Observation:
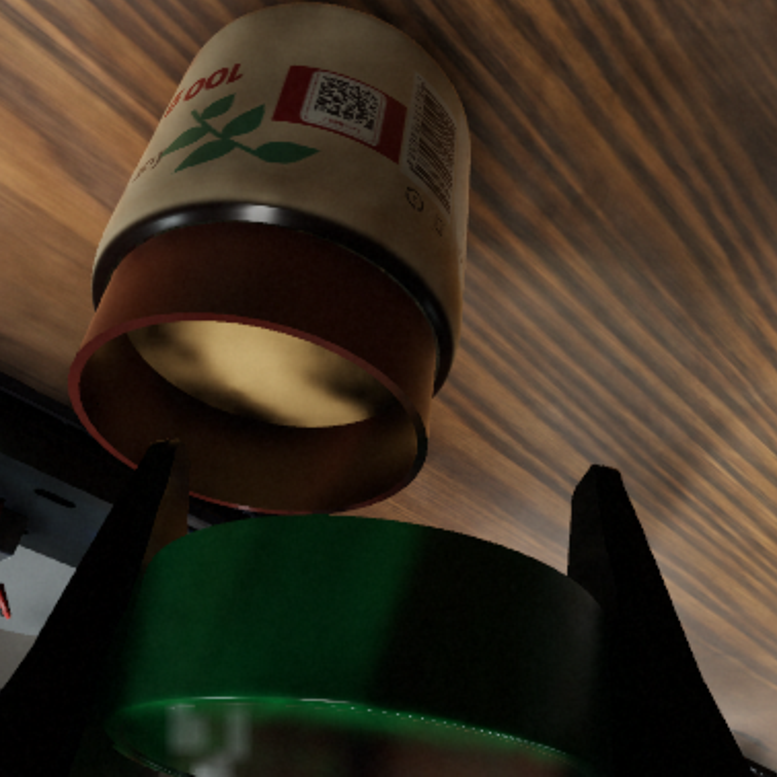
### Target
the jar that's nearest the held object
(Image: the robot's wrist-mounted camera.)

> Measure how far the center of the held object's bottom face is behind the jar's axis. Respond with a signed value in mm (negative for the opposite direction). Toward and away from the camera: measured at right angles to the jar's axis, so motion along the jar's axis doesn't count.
1.6
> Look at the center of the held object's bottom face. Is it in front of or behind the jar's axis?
behind
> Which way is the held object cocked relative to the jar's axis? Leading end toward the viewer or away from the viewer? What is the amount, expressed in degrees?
1 deg away
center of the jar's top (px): (250, 432)
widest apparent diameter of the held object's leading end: 465 px
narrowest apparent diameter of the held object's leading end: 171 px
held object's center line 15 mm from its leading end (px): (360, 730)
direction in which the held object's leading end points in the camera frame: [0.10, -0.78, 0.62]
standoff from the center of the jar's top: 27.2 mm
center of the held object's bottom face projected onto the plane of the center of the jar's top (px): (393, 464)
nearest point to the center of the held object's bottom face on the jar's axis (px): (207, 590)
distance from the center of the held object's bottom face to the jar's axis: 24.6 mm
